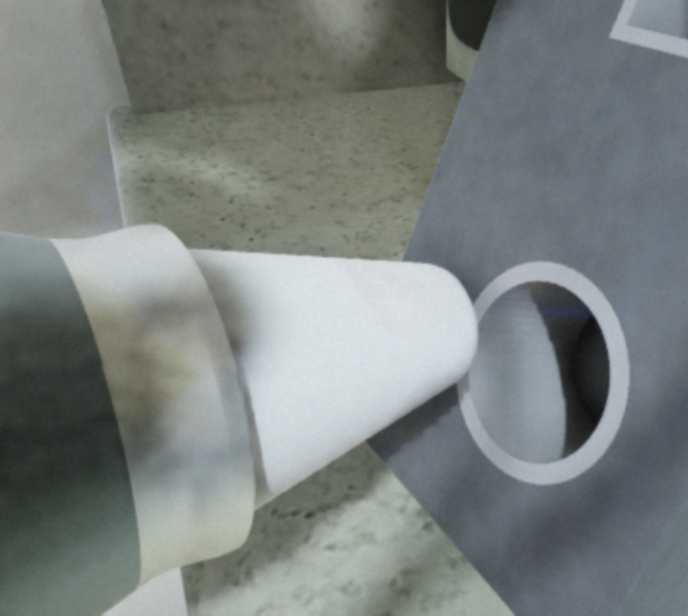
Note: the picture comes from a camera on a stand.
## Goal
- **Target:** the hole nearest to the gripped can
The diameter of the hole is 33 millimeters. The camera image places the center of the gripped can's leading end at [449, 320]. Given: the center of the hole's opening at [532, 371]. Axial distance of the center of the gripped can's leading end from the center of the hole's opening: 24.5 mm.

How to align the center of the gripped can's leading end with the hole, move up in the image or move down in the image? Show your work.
Leading end at [449, 320], hole at [532, 371]
Gap along the axis ≈ 24.5 mm
Pushed straight in, it lands at [549, 326]
Its miss has a component of 44.8 px up in the image
Scale that way ≈ 5.55 px/mm
Offset = 44.8 / 5.55 = 8.1 mm
Answer: down
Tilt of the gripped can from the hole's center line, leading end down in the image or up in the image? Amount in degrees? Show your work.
Leading end at [449, 320]
50 mm back along its center line: [55, 423]
If it were straight, that would be at [56, 297]
The difference has a component of 127.7 px down in the image
At about 10.48 px/mm, that's 127.7 / 10.48 = 12.2 mm
Its rear end leans asin(12.2 / 50) = 14° that way, so its leading end points up in the image
Answer: up, 14 deg
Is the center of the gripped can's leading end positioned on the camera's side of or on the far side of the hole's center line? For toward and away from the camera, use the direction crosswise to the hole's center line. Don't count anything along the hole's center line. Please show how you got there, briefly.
Leading end at [449, 320], hole at [532, 371]
Gap along the axis ≈ 24.5 mm
Pushed straight in, it lands at [549, 326]
Its miss has a component of 16.1 px towards the camera
Scale that way ≈ 4.36 px/mm
Offset = 16.1 / 4.36 = 3.7 mm
Answer: camera's side
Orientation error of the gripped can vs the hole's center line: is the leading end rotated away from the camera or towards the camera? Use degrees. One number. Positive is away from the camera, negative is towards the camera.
-7
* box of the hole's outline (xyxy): [468, 280, 610, 463]
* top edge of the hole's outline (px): [533, 280]
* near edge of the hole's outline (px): [610, 374]
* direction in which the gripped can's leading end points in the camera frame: [0.74, -0.19, 0.65]
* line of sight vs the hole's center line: 39 deg
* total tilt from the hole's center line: 16 deg
